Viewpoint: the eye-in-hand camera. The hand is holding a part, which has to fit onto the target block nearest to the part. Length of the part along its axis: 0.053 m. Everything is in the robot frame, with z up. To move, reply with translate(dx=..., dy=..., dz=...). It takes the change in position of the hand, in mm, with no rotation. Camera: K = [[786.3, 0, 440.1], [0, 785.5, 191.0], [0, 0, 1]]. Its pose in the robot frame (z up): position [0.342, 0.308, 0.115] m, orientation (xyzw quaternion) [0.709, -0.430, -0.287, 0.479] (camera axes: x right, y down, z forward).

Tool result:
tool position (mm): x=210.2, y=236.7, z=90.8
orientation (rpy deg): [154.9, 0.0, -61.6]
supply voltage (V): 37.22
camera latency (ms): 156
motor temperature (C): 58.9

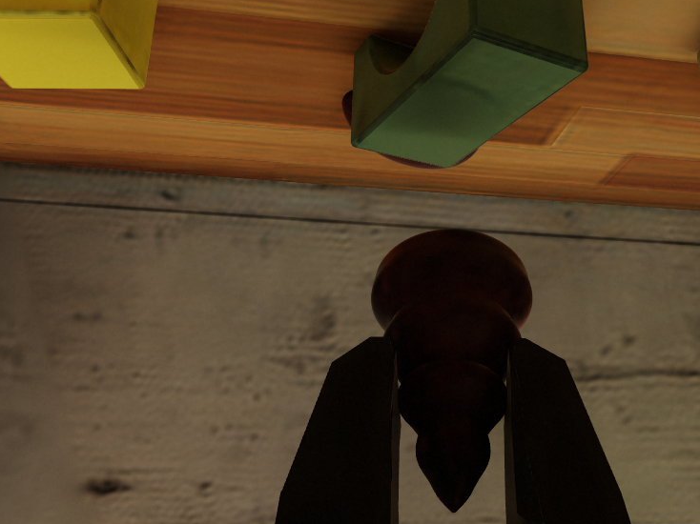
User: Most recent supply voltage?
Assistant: 37.22 V

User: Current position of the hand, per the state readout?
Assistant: x=210.2, y=236.7, z=90.8
